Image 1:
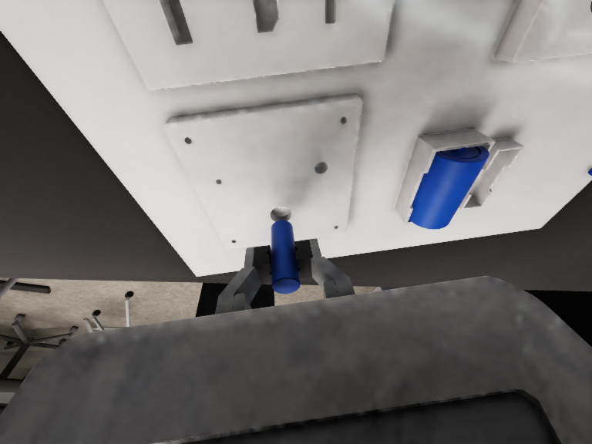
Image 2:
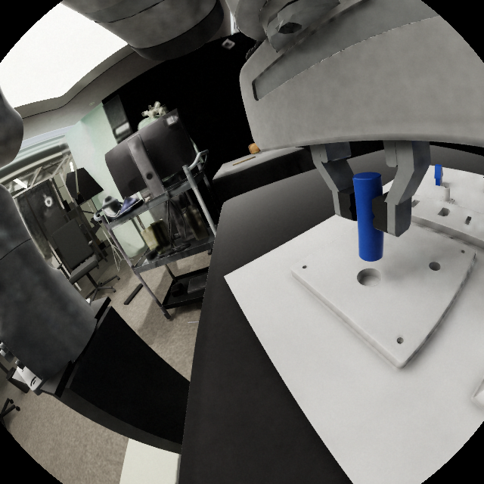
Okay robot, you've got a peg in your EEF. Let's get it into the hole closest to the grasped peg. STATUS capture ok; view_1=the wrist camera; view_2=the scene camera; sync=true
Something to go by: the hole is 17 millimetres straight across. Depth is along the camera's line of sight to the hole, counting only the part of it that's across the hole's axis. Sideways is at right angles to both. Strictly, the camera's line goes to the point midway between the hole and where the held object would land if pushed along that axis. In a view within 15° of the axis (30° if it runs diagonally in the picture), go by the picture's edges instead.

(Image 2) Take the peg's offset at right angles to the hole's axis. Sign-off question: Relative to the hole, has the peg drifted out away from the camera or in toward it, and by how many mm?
Out away from the camera, 1.8 mm

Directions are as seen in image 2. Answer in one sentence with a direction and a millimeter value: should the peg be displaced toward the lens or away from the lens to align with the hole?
It should be displaced 1.8 mm toward the lens.

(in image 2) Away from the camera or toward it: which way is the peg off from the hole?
away

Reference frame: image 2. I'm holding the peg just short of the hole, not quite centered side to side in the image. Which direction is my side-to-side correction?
Leftward.

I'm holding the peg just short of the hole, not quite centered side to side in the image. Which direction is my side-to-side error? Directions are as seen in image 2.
Rightward.

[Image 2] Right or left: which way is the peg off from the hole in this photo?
It's off to the right.

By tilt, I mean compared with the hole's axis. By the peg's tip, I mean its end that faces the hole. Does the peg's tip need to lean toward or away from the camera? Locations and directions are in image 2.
It needs to lean away from the camera.

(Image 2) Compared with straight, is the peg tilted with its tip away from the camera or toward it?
It's tilted with its tip toward the camera.

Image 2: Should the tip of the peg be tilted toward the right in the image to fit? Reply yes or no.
yes

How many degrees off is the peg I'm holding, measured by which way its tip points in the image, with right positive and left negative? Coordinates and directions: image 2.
-3°

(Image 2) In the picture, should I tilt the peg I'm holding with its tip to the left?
No
